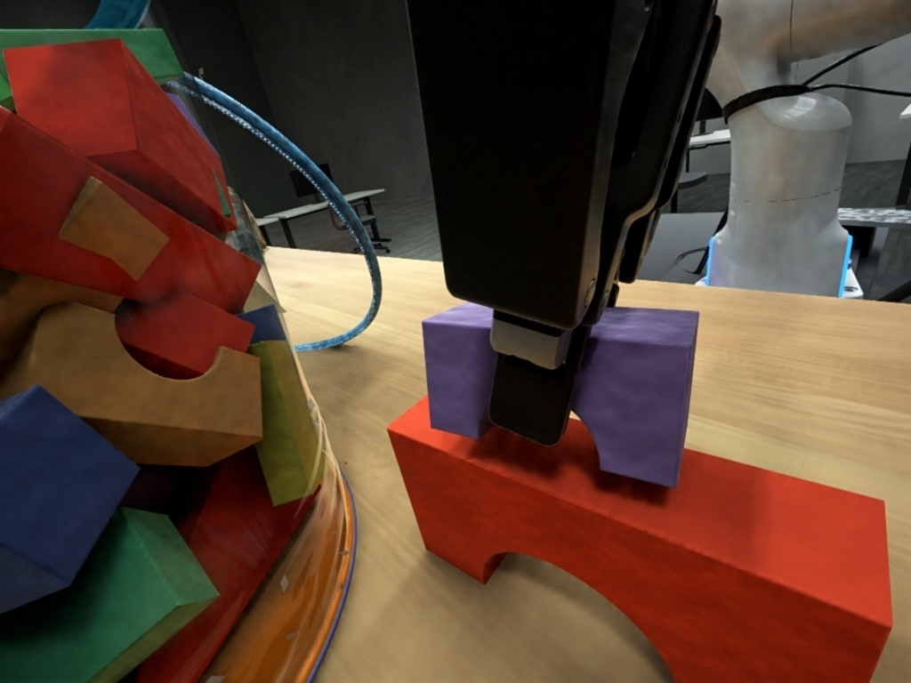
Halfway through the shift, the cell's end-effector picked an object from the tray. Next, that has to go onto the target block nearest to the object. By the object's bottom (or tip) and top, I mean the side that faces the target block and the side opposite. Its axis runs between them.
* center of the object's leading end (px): [554, 427]
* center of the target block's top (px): [573, 454]
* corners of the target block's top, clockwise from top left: [384, 428], [441, 382], [886, 498], [896, 631]
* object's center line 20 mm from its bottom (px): [555, 369]
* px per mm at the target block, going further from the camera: 2.1
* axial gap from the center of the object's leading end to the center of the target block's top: 10.4 mm
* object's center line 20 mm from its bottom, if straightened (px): [548, 375]
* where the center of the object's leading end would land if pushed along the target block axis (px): [557, 451]

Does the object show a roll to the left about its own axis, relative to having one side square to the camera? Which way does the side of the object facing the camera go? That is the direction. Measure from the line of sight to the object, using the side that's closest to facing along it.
yes

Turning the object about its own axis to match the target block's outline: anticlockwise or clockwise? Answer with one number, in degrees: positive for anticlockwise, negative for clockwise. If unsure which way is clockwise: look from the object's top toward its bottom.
-8.5

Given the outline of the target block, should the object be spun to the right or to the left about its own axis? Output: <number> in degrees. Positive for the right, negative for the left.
-8.5

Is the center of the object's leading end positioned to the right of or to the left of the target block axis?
left

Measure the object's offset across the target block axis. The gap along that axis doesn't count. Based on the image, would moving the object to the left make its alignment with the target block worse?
Yes

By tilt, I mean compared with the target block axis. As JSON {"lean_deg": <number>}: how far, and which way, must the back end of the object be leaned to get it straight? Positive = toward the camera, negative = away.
{"lean_deg": 10.1}

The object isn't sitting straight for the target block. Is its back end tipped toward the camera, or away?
Away

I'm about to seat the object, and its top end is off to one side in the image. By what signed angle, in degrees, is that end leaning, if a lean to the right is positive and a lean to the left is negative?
5.9°

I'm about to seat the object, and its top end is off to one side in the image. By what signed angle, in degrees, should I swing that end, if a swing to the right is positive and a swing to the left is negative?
-5.9°

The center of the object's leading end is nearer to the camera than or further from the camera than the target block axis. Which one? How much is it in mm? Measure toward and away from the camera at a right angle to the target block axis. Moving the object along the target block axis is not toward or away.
further, 1.8 mm
